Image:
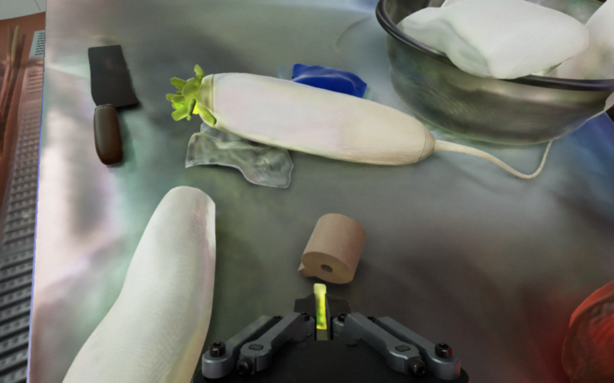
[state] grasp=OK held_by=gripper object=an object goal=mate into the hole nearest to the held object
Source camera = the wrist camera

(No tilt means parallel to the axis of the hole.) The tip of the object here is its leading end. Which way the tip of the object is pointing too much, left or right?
It points too much to the left.

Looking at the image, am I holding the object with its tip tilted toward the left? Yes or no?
Yes

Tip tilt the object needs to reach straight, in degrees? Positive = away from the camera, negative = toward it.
+11°

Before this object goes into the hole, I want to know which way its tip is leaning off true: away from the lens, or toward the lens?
Toward the lens

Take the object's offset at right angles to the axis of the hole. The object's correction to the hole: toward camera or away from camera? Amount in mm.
Away from camera, 6.3 mm.

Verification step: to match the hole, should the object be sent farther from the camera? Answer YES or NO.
YES

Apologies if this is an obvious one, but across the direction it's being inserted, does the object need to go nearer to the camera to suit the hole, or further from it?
further
